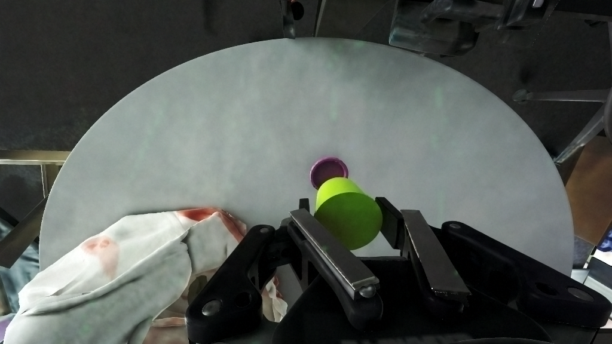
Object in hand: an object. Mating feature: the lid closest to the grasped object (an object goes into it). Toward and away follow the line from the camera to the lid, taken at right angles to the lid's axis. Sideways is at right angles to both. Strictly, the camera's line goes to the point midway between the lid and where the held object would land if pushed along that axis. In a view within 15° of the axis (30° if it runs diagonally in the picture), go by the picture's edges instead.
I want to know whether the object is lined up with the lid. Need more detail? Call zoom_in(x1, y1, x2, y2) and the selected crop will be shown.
zoom_in(270, 130, 390, 250)
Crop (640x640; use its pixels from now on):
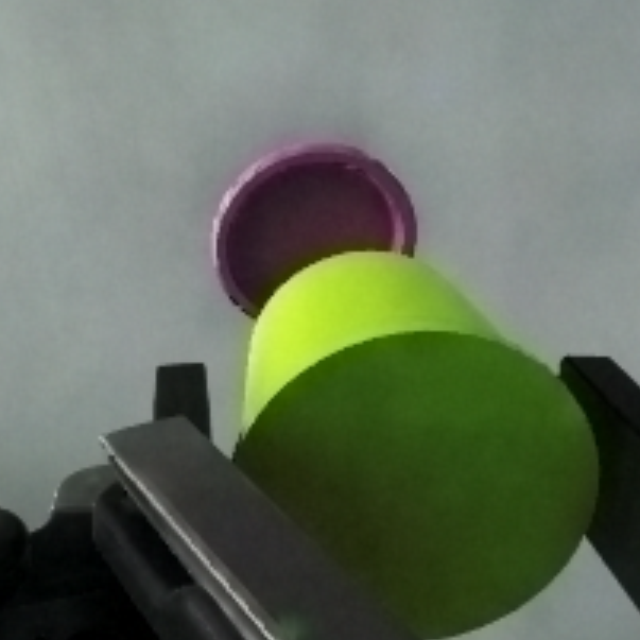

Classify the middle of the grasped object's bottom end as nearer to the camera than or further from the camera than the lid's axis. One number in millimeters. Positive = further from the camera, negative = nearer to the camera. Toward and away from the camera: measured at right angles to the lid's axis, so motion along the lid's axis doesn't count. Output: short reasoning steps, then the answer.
Leading end at (361, 349), lid at (314, 242)
Gap along the axis ≈ 90.5 mm
Pushed straight in, it lands at (301, 199)
Its miss has a component of 44.5 px nearer to the camera
Scale that way ≈ 3.87 px/mm
Offset = 44.5 / 3.87 = 11.5 mm
Answer: -11.5

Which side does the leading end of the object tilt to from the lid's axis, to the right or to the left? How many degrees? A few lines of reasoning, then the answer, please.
Leading end at (361, 349)
30 mm back along its center line: (400, 431)
If it were straight, that would be at (396, 435)
The difference has a component of 5.6 px to the right
At about 7.1 px/mm, that's 5.6 / 7.1 = 0.8 mm
Its back end leans asin(0.8 / 30) = 2° that way, so its leading end points to the left
Answer: left, 2 degrees
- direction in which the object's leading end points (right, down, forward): [-0.04, -0.28, 0.96]
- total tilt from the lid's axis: 2 degrees
